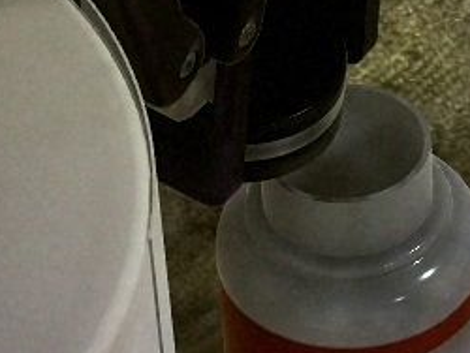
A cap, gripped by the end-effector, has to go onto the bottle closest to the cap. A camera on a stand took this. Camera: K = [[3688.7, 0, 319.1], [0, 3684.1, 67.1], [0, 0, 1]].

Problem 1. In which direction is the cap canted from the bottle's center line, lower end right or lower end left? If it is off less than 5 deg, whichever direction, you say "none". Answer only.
Left
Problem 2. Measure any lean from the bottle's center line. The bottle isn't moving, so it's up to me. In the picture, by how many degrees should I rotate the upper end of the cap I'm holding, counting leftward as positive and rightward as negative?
6°
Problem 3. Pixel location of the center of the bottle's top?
(344, 142)
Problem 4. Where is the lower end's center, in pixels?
(231, 106)
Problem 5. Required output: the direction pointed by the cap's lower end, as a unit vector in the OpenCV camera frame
[-0.06, 0.72, 0.69]
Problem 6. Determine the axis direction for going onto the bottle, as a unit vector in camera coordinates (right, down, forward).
[0.05, 0.74, 0.68]
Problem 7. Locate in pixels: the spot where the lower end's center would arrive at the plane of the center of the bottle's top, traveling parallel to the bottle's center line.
(235, 150)
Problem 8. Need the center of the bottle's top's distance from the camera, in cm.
67.3 cm
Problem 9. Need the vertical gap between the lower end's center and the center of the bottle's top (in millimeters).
11.1
